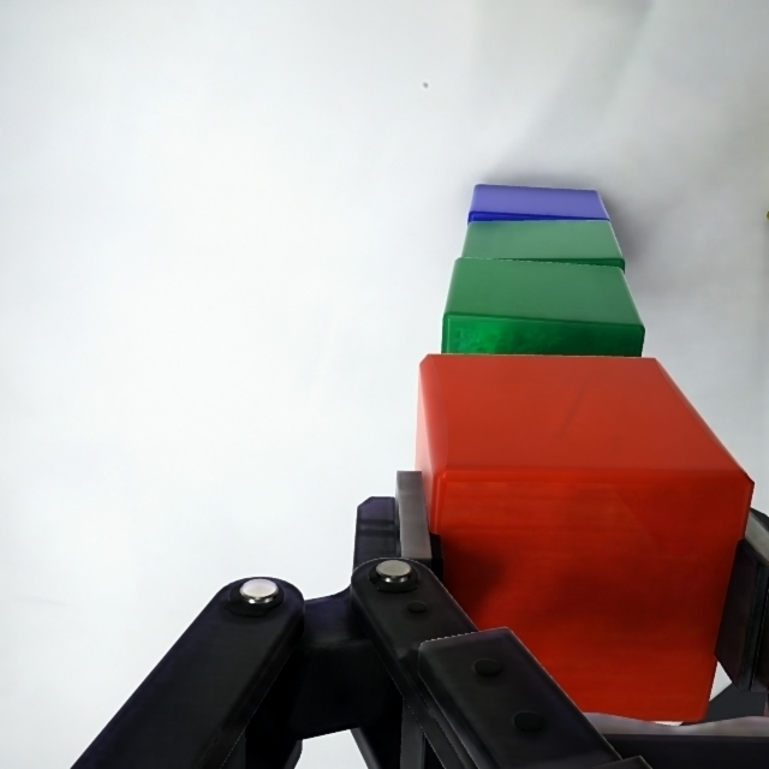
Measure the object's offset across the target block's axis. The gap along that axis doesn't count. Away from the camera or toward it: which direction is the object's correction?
Away from the camera.

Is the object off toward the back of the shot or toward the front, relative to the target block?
Toward the front

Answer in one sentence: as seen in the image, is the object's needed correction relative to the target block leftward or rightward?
Its needed correction is rightward.

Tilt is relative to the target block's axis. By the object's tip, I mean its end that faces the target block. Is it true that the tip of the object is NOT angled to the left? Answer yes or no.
no

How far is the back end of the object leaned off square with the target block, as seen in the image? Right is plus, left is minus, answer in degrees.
8°
